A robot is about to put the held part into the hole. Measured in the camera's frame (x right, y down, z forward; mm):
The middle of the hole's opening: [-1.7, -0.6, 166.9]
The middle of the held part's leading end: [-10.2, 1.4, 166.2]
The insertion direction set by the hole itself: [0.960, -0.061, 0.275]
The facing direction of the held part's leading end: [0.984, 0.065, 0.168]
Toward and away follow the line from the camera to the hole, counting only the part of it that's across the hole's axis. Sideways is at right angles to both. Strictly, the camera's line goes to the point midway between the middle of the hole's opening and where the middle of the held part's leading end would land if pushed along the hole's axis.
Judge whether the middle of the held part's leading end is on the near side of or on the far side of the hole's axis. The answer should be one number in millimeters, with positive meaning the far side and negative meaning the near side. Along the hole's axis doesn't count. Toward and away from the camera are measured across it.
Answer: 2

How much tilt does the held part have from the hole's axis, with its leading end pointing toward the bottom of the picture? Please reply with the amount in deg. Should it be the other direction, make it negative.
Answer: 7

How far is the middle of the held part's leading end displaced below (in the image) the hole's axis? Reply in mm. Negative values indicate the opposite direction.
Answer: 1

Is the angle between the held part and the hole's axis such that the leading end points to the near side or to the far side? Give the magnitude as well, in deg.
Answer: 6° to the near side
